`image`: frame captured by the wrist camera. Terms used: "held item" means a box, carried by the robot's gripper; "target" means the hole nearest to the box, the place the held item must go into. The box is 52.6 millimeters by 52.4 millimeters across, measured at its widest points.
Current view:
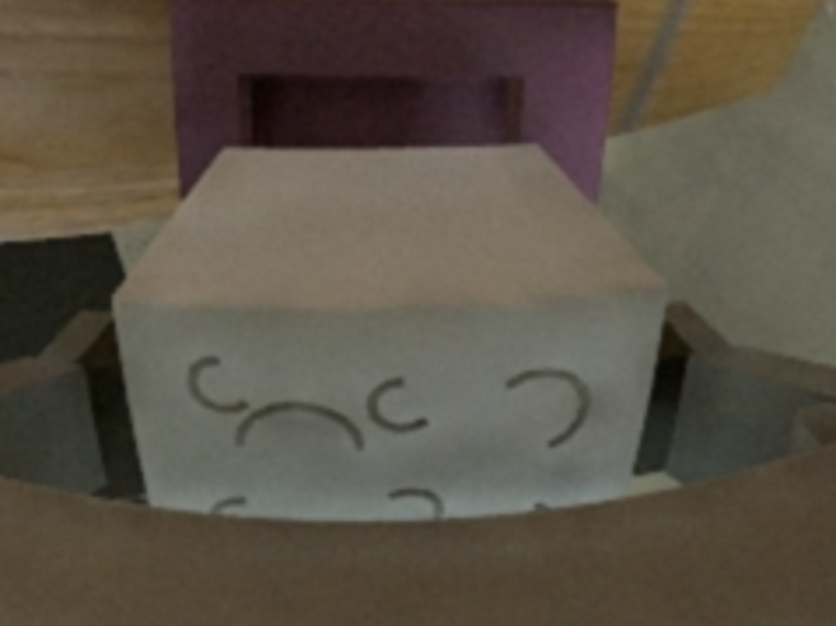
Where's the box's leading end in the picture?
(381, 290)
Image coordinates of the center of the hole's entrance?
(379, 207)
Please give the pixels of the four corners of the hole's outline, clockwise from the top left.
(237, 73), (525, 75), (502, 315), (249, 314)
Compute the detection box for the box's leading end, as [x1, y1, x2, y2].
[221, 142, 539, 405]
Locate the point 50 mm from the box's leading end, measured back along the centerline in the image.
(389, 489)
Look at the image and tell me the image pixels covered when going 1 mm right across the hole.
5.0
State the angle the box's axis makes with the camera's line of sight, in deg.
27.6 degrees
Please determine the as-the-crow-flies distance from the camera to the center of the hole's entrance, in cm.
14.1 cm
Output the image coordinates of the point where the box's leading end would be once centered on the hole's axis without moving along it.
(382, 270)
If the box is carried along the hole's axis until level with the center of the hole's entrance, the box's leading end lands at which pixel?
(378, 226)
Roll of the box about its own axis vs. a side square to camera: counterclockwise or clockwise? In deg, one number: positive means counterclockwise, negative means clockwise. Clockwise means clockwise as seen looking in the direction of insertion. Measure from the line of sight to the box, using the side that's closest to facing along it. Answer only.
-2.3
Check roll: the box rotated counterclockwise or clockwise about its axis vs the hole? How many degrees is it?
Counterclockwise, 1.3 degrees
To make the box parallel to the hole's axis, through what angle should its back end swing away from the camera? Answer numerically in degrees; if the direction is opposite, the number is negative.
5.7
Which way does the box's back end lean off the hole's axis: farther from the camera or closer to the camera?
Closer
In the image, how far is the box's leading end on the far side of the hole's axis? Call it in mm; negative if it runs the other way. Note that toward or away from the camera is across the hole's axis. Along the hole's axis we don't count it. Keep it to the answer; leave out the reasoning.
4.2
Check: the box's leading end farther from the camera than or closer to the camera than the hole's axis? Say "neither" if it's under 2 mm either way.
Farther
